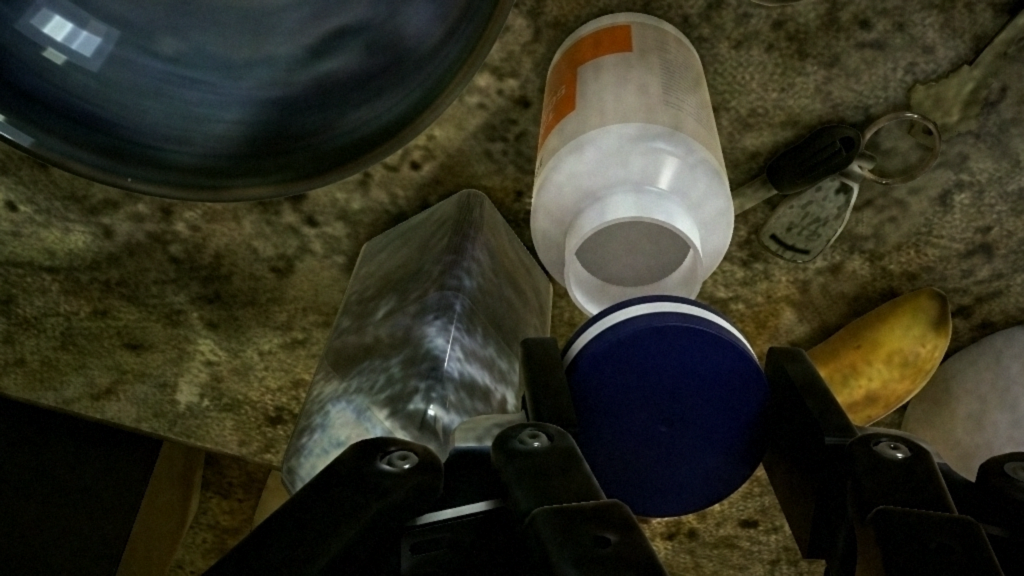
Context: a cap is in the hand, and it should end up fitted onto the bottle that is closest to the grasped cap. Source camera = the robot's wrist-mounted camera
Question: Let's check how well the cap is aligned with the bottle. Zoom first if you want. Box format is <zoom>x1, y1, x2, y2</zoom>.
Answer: <zoom>410, 50, 800, 440</zoom>
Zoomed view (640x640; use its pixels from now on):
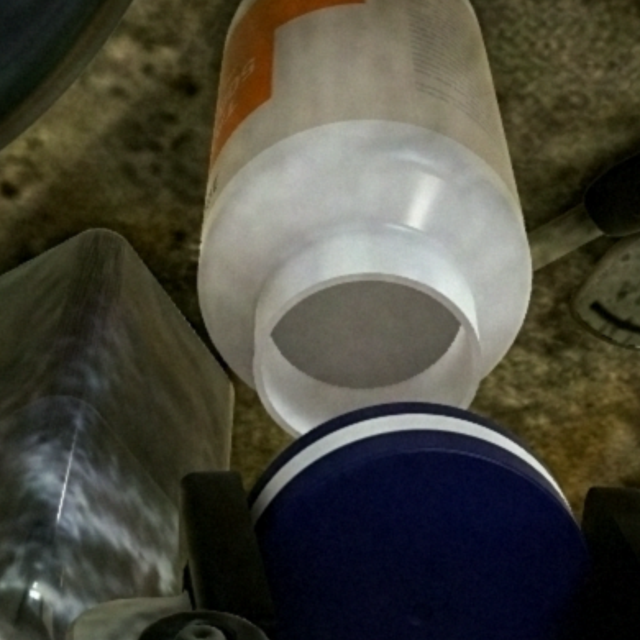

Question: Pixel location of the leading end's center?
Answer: (401, 562)

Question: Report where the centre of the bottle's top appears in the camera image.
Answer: (366, 369)

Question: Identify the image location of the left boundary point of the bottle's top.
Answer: (252, 376)

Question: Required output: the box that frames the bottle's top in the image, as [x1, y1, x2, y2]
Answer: [252, 272, 483, 458]

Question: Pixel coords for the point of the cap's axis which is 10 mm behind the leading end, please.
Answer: (414, 600)

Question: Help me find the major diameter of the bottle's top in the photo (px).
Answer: 231

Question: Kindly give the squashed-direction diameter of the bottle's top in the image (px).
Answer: 184

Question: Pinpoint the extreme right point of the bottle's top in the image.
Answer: (483, 362)

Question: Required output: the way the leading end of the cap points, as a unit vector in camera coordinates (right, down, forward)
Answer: [0.00, -0.32, 0.95]

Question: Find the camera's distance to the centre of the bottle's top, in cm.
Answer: 20.9 cm

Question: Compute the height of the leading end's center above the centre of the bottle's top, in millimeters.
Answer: 40

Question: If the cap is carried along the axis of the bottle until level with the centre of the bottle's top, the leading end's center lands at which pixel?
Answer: (387, 364)

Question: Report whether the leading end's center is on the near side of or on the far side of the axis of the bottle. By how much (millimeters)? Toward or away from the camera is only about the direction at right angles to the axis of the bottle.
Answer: 1 mm to the near side

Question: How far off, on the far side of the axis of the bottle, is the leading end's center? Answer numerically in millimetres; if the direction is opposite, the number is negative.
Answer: -1

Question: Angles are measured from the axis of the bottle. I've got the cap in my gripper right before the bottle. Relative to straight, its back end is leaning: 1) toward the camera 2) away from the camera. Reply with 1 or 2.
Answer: 1

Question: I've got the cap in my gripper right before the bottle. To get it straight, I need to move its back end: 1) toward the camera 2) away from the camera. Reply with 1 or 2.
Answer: 2

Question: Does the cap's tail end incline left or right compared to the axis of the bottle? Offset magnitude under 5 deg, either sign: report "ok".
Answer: right
